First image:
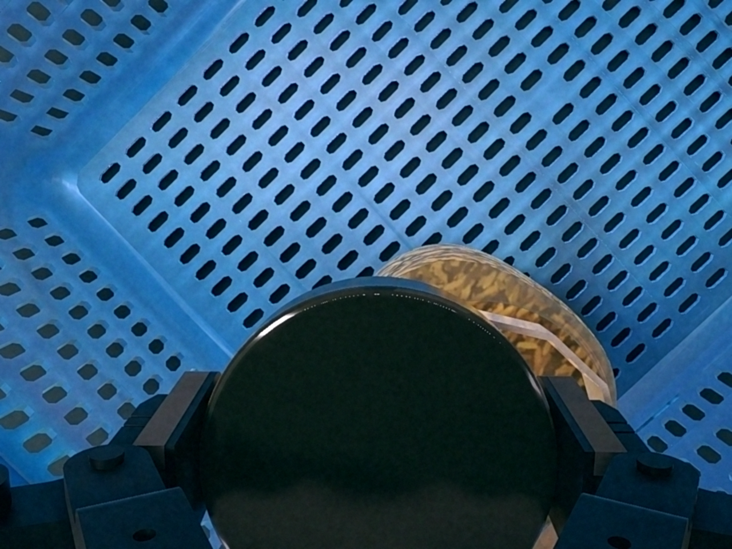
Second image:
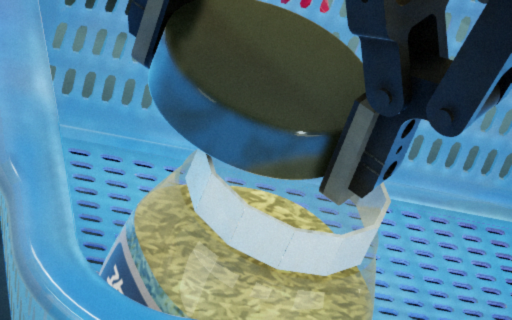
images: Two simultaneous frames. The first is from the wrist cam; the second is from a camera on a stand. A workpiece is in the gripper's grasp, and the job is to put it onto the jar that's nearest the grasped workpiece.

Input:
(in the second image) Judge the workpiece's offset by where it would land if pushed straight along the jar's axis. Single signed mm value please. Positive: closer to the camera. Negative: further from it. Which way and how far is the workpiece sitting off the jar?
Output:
-13
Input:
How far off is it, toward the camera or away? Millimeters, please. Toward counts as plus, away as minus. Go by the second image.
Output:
-13 mm
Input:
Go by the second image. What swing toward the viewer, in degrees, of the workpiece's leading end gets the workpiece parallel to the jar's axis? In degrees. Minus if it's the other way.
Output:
1
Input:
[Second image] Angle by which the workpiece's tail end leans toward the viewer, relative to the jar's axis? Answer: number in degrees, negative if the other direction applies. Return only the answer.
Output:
1
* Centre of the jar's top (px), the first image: [485, 457]
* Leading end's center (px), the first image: [377, 434]
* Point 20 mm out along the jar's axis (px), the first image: [502, 494]
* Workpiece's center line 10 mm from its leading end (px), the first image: [377, 451]
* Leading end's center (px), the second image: [252, 109]
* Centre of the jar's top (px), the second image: [297, 170]
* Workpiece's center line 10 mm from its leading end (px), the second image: [264, 82]
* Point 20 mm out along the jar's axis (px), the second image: [322, 116]
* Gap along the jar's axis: 4 mm
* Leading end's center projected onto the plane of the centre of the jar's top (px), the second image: [247, 121]
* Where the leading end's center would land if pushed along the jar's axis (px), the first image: [377, 427]
